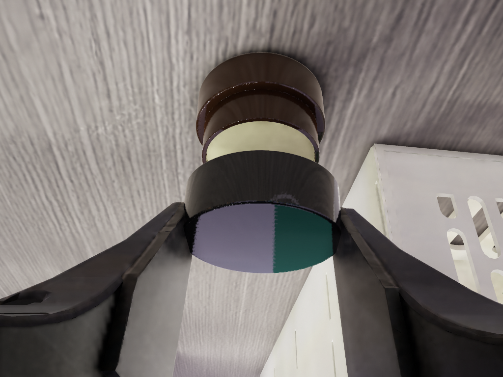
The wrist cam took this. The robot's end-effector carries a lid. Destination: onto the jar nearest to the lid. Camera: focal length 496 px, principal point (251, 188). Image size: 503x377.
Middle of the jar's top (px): (260, 160)
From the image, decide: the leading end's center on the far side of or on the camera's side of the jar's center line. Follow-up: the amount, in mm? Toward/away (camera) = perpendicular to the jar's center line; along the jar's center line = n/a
Camera's side, 10.3 mm
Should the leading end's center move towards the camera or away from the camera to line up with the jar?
Away
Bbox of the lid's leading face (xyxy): [186, 149, 339, 229]
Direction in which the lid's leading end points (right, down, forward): [0.03, -0.85, 0.53]
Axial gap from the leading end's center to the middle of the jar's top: 22.1 mm
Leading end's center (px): (262, 194)
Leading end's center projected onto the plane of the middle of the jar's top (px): (261, 139)
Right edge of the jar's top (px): (320, 159)
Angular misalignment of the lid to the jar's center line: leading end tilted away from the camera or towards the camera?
Towards
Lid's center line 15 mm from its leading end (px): (261, 240)
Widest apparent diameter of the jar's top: 119 px
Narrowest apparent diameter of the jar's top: 76 px
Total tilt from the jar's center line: 5 degrees
